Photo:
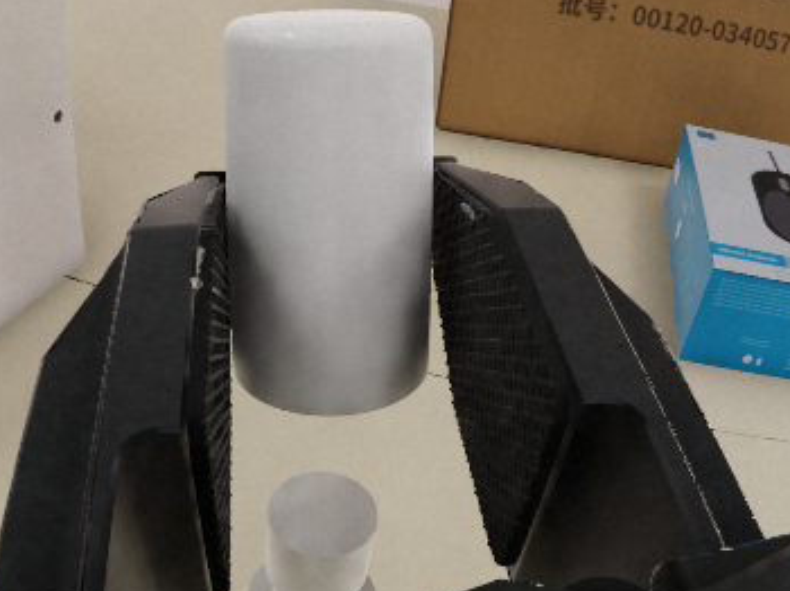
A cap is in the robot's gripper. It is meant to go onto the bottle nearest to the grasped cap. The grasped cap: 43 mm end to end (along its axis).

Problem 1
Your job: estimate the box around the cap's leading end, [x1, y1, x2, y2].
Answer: [233, 324, 428, 417]

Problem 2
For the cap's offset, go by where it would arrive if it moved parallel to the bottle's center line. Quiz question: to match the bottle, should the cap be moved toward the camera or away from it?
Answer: Toward it

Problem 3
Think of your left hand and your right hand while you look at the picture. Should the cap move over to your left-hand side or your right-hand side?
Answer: It should move over to the right-hand side.

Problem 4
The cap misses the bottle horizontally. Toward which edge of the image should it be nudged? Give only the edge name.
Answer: right

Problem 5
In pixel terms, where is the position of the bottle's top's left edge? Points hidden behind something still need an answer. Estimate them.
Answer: [267, 502]

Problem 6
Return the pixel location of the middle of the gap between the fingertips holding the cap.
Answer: [322, 179]

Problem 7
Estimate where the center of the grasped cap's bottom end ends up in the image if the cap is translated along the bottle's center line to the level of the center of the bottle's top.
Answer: [321, 457]

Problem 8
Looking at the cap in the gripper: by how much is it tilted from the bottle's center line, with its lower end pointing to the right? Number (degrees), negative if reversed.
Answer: +5.4

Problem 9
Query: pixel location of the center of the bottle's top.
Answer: [323, 509]

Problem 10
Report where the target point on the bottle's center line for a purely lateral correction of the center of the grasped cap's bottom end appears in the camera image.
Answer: [333, 419]

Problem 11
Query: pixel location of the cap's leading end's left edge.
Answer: [234, 363]

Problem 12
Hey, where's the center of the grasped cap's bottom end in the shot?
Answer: [330, 366]

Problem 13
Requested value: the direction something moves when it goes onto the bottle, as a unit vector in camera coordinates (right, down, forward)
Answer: [-0.06, 0.89, 0.46]

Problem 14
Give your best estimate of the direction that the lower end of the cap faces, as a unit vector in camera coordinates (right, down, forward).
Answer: [0.02, 0.98, 0.22]

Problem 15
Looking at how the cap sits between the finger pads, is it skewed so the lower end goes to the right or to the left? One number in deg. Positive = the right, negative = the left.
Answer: +1.1

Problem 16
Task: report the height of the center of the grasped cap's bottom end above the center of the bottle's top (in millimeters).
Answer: 17.6

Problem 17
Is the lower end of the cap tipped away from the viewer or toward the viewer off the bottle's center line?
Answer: Toward

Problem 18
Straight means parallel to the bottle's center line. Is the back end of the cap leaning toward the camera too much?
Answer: No
